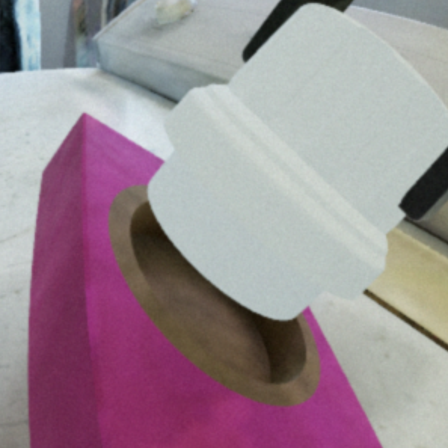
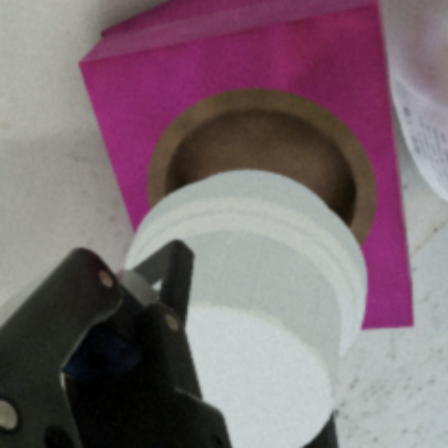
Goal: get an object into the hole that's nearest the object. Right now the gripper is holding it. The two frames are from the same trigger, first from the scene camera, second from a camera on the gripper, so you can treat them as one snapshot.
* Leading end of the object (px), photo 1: [227, 243]
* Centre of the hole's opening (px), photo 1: [226, 283]
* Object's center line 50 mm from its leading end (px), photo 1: [348, 115]
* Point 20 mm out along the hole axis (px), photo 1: [281, 232]
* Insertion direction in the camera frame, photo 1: [-0.68, 0.66, 0.33]
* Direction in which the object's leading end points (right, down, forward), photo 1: [-0.66, 0.69, 0.30]
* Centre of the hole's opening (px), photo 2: [257, 198]
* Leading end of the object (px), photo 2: [252, 247]
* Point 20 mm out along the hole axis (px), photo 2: [248, 231]
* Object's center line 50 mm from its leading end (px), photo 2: [228, 352]
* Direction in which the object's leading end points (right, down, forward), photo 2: [0.22, -0.60, 0.77]
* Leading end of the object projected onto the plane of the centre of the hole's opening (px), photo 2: [253, 243]
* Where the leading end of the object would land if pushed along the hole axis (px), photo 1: [222, 248]
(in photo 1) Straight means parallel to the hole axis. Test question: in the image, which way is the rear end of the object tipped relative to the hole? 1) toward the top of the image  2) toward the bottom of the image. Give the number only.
1
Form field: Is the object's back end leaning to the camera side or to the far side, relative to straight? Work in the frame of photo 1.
The back end leans 2° to the far side.
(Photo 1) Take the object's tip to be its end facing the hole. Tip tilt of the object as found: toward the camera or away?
As found, the tip is tilted 2° toward the camera.
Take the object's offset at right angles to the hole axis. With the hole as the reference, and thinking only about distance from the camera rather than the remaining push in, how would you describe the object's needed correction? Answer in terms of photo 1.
Closer to the camera
